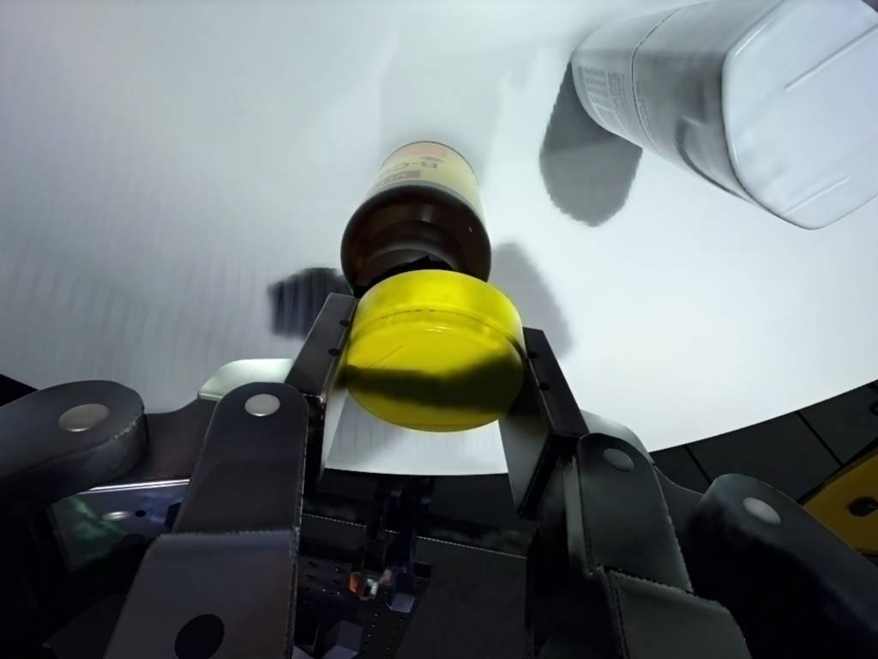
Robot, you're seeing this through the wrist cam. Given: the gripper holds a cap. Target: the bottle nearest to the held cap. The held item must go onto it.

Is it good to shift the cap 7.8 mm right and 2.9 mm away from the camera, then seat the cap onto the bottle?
No. That move goes the wrong way. Swing the cap's back end 14° toward the camera, pivoting on its leading end. Shift the cap 7.8 mm left and 2.9 mm away from the camera. Then slide it straight on.
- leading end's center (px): (437, 335)
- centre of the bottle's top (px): (409, 302)
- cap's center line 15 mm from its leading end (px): (431, 388)
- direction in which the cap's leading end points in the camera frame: [0.07, -0.73, 0.68]
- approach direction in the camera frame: [0.02, -0.55, 0.84]
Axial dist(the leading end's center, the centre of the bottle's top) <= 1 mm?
no
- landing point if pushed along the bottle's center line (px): (438, 296)
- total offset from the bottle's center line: 8.3 mm
